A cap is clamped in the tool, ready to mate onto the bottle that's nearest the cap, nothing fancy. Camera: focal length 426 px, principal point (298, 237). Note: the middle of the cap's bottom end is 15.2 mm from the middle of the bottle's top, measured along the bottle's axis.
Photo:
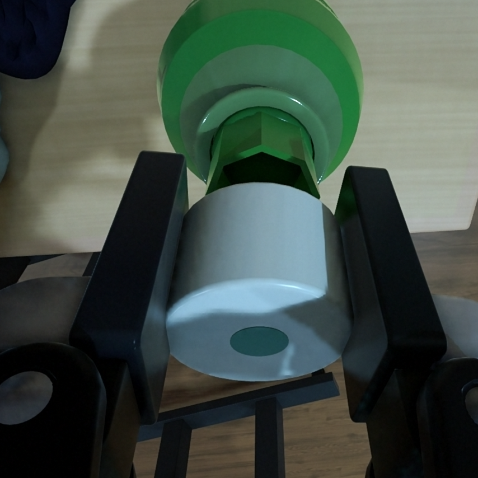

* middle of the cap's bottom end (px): (261, 242)
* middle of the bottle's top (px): (262, 197)
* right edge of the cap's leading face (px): (340, 242)
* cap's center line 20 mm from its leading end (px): (259, 338)
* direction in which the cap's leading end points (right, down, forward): [-0.05, -0.74, 0.67]
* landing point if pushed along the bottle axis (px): (261, 197)
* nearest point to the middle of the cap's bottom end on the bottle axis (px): (263, 242)

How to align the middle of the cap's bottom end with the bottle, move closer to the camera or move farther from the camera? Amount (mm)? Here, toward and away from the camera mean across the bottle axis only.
0 mm

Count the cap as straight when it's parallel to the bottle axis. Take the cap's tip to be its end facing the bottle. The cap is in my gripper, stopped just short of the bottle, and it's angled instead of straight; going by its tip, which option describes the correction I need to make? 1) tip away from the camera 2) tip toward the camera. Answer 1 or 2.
1

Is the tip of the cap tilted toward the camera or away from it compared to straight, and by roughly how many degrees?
Toward the camera, 9°

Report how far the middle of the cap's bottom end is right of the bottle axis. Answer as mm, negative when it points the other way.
0
